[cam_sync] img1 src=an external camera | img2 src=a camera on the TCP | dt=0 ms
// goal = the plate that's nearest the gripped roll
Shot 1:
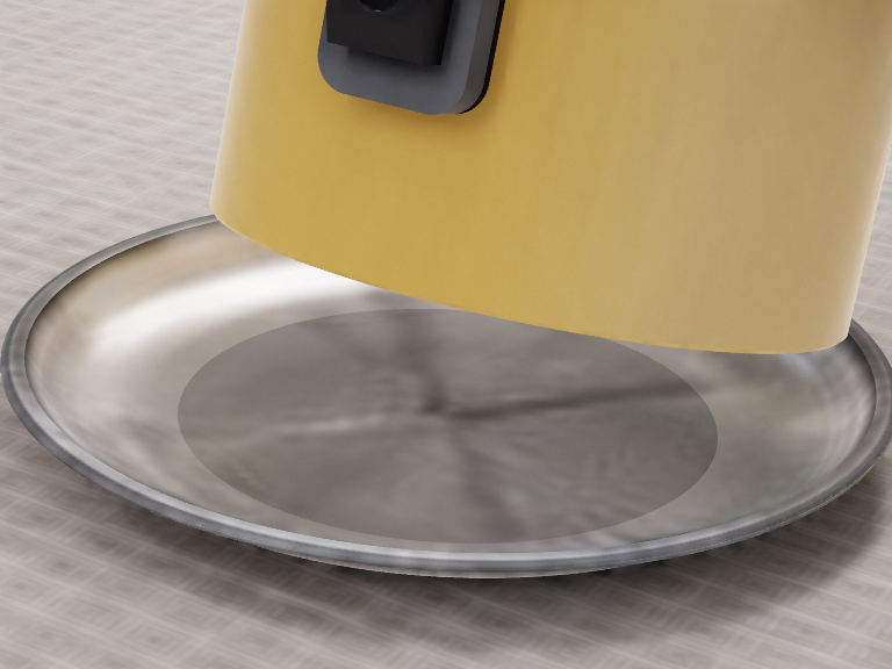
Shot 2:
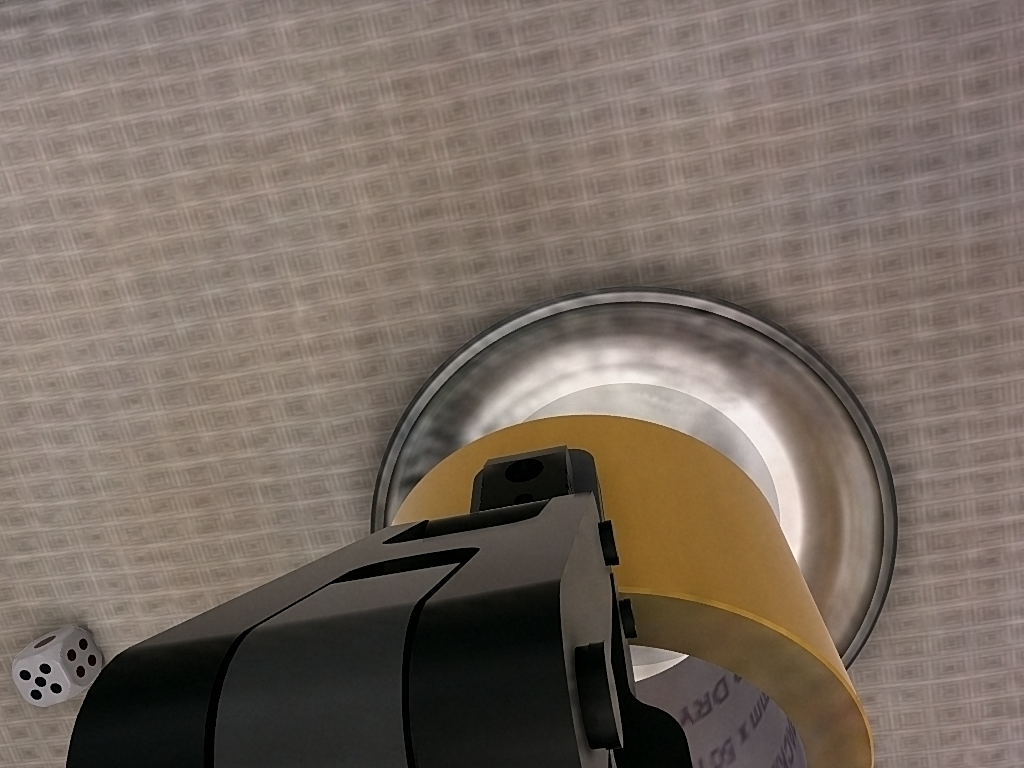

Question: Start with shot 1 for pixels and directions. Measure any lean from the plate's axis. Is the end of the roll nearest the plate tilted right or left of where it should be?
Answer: left
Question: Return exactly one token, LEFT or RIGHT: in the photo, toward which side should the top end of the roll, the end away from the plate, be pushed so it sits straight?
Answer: LEFT
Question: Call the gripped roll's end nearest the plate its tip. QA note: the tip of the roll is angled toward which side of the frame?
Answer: Left
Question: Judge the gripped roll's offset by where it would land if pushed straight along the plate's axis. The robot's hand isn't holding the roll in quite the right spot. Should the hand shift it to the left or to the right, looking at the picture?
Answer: It should shift it to the left.
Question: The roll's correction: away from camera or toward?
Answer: Away from the camera.
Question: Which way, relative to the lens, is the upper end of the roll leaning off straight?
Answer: Away from the lens
